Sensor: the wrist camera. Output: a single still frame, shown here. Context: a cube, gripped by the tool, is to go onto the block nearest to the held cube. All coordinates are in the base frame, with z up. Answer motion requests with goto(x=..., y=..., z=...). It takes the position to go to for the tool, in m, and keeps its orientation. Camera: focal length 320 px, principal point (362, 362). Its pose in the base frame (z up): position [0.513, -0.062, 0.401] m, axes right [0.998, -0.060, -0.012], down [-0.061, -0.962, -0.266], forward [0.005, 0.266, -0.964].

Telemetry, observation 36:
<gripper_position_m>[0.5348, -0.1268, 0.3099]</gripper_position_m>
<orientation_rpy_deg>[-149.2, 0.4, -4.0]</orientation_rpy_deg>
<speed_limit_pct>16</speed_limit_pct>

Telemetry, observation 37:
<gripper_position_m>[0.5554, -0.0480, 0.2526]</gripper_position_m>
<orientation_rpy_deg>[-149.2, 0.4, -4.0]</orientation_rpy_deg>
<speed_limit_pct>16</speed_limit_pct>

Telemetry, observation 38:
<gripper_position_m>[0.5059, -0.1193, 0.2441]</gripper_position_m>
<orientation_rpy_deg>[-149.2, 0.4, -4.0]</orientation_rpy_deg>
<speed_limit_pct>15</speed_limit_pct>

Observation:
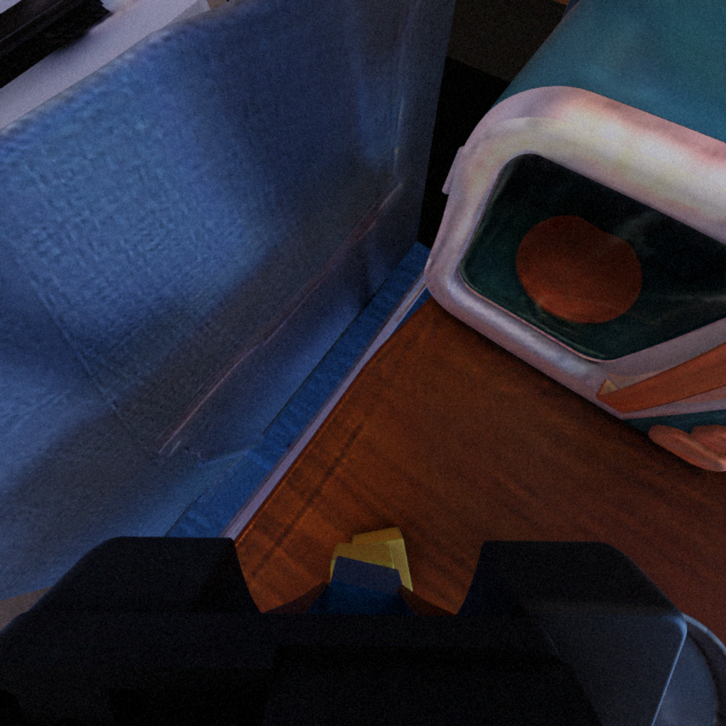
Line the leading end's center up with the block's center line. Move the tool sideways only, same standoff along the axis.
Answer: goto(x=0.5062, y=-0.1200, z=0.2441)
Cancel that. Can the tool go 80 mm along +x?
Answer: goto(x=0.5859, y=-0.1193, z=0.2441)
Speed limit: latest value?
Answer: 15%
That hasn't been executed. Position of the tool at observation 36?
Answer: [0.5348, -0.1268, 0.3099]
